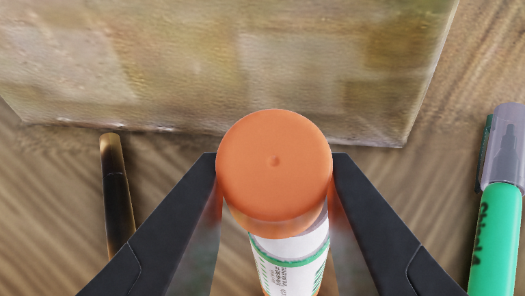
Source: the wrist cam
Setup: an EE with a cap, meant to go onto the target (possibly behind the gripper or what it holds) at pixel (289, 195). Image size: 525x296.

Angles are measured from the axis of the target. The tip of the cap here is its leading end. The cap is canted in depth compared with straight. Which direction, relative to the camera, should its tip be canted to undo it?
Toward the camera
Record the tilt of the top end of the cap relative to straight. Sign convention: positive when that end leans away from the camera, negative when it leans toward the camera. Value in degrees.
-8°
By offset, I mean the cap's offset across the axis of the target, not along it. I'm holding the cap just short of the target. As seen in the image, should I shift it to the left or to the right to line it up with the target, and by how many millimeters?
To the right, 3.6 mm
